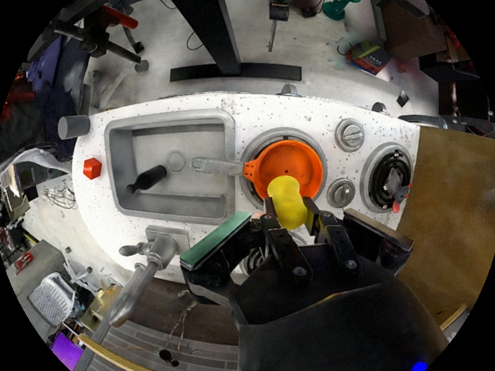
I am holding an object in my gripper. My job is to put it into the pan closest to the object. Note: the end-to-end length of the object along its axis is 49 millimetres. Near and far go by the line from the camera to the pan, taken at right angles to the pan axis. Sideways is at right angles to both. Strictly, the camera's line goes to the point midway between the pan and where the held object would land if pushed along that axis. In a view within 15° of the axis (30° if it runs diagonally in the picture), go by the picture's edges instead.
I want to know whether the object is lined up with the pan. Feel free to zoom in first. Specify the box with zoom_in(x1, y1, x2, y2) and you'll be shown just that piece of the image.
zoom_in(220, 100, 360, 240)
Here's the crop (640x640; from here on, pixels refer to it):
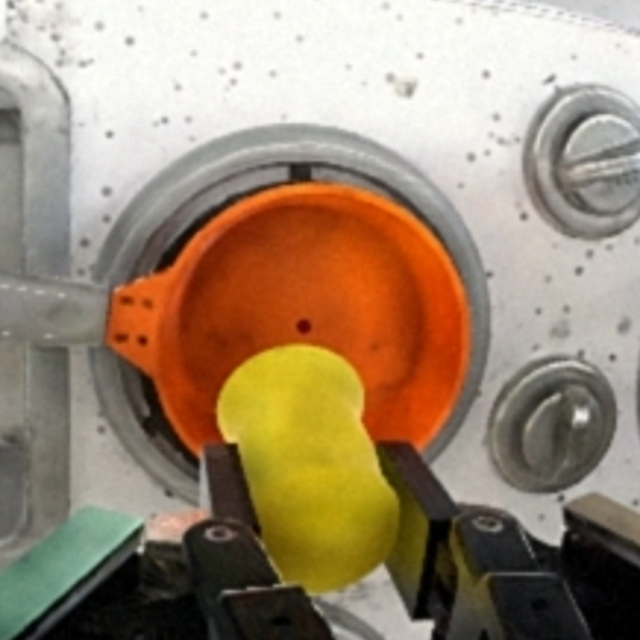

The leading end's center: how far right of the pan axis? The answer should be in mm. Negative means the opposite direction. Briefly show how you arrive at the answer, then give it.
Leading end at (290, 407), pan at (315, 348)
Gap along the axis ≈ 33.8 mm
Pushed straight in, it lands at (271, 364)
Its miss has a component of 46.0 px left
Scale that way ≈ 3.69 px/mm
Offset = 46.0 / 3.69 = 12.5 mm
So: -12.5

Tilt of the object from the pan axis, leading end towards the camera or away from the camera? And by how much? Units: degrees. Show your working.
Leading end at (290, 407)
30 mm back along its center line: (311, 496)
If it were straight, that would be at (313, 459)
The difference has a component of 33.9 px away from the camera
At about 4.47 px/mm, that's 33.9 / 4.47 = 7.6 mm
Its tail end leans asin(7.6 / 30) = 15° that way, so its leading end points towards the camera
So: towards, 15°

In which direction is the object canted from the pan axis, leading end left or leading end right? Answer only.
right

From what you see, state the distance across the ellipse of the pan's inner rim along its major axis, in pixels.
302 px

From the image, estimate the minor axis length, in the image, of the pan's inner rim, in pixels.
288 px

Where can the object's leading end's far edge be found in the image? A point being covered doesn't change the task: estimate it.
(321, 455)

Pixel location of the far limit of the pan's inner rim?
(379, 469)

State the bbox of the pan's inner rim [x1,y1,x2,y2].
[161, 195, 459, 488]

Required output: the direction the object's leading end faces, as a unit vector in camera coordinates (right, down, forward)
[0.02, -0.58, 0.81]

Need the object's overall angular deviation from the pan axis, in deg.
17°
